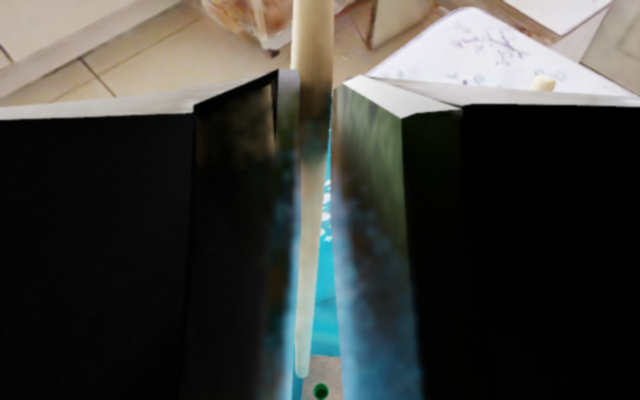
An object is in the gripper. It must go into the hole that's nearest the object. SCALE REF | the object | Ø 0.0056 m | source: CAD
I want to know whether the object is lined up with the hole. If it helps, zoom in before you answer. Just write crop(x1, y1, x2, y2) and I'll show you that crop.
crop(260, 300, 360, 400)
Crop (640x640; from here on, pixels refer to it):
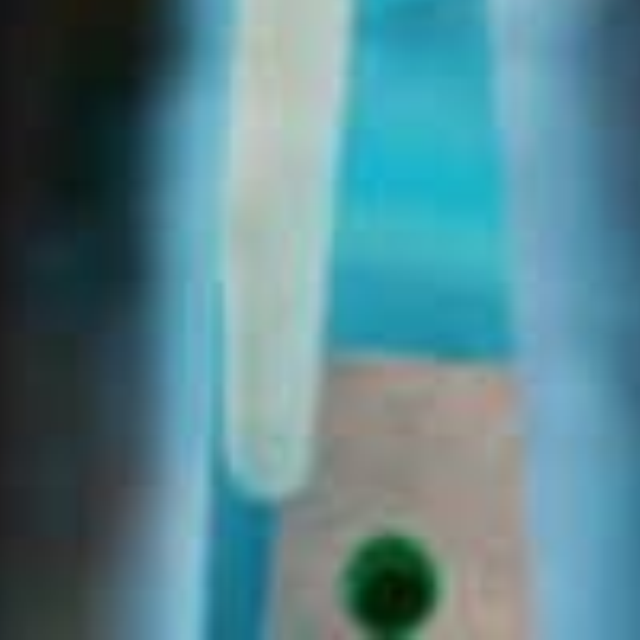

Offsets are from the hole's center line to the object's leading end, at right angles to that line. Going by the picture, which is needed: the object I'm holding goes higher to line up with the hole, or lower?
lower

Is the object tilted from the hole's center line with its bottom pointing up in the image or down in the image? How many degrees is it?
1° down

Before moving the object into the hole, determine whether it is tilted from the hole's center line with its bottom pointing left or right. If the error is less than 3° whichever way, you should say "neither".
left

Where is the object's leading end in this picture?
[269, 461]

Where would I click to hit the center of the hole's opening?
[390, 584]

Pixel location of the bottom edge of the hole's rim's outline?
[390, 633]

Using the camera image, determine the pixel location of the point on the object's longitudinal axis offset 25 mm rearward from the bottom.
[271, 377]

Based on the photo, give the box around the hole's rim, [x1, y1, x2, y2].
[345, 537, 435, 633]

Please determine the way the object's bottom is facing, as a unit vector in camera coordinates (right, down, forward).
[-0.04, 0.52, 0.85]

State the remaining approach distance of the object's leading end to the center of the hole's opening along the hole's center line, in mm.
Hard to tell from nearly end-on: roughly 8 to 33 mm. A look from the side would settle it.

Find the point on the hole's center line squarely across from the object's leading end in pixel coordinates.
[376, 520]

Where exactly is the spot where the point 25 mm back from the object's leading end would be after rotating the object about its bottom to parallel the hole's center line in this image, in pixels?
[241, 385]

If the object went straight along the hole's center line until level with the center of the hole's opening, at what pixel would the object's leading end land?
[294, 531]
